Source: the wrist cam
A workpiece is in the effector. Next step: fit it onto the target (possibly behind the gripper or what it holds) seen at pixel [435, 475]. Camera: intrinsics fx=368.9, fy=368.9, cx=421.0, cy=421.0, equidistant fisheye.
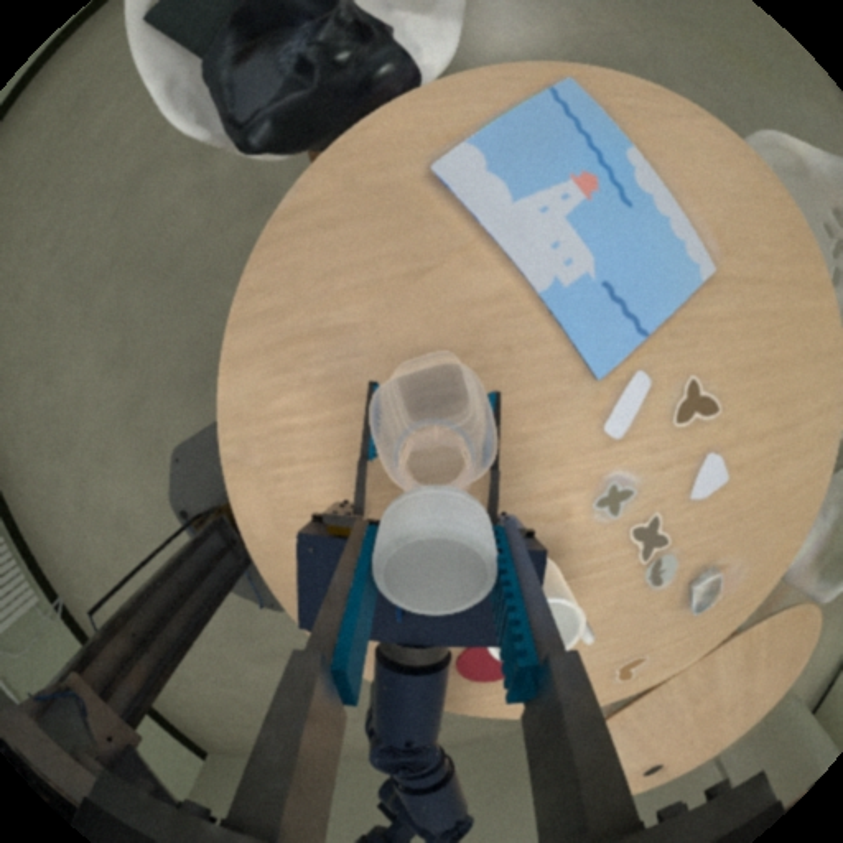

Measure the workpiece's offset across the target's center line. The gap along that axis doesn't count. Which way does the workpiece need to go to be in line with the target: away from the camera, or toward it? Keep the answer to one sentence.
It needs to go toward the camera.
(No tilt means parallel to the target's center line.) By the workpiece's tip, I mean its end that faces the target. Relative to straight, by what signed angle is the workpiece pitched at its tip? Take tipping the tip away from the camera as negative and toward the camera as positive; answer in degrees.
+5.9°
